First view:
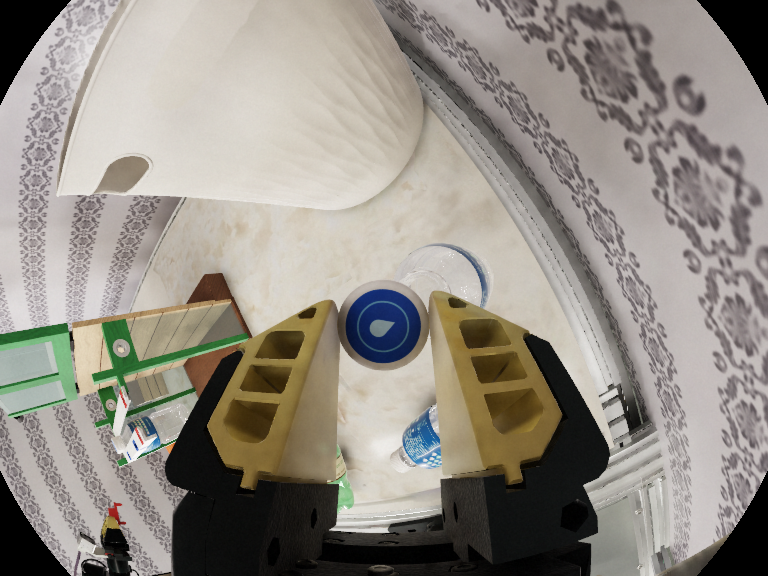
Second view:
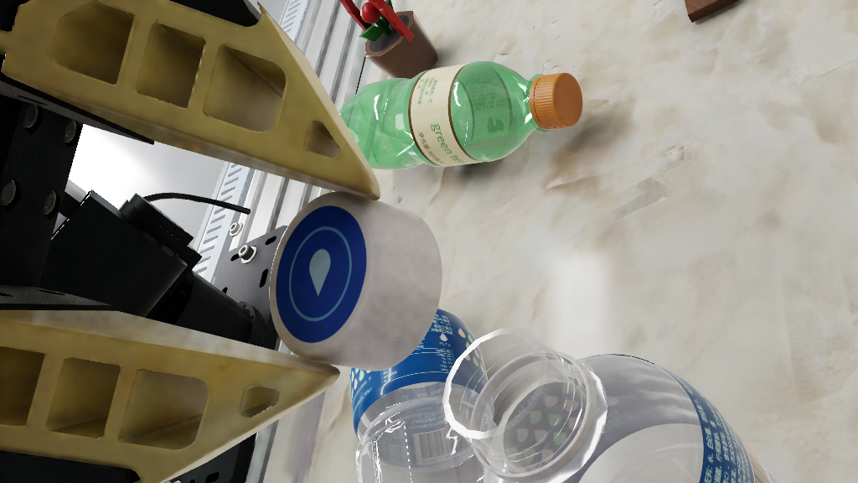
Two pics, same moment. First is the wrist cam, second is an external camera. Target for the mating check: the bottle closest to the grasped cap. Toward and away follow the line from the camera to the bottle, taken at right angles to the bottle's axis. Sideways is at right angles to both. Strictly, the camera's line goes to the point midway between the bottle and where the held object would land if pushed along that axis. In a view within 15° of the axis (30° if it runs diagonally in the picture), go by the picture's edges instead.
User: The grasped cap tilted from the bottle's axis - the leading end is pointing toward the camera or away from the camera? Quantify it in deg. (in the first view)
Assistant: Away, 22°

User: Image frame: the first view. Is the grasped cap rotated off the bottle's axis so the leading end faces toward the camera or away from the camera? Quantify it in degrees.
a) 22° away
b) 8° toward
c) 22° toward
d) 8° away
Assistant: a
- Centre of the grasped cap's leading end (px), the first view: [384, 320]
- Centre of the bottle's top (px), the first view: [414, 302]
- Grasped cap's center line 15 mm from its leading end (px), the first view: [382, 326]
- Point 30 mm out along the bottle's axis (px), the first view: [390, 313]
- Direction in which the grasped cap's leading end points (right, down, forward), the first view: [0.03, -0.01, 1.00]
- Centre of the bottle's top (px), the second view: [493, 381]
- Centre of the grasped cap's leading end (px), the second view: [381, 287]
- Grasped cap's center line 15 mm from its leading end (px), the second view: [319, 273]
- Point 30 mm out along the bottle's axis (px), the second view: [408, 307]
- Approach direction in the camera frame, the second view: [0.58, 0.56, 0.59]
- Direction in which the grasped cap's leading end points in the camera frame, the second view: [0.68, 0.21, 0.71]
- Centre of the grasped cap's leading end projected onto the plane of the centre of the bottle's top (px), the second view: [487, 379]
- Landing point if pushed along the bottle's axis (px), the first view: [414, 306]
